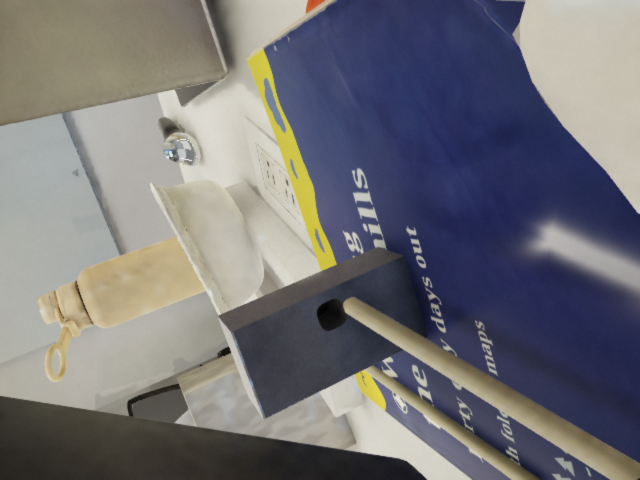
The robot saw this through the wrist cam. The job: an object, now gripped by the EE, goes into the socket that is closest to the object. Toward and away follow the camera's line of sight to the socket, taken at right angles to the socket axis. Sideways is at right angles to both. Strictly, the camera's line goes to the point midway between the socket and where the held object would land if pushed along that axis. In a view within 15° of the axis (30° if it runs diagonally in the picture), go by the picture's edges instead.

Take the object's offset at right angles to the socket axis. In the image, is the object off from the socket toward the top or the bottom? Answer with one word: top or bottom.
top

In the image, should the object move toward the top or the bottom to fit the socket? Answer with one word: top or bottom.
bottom

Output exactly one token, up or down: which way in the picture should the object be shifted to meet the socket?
down

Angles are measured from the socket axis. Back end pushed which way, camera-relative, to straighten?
Toward the camera.

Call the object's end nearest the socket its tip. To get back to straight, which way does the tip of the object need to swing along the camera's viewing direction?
Away from the camera
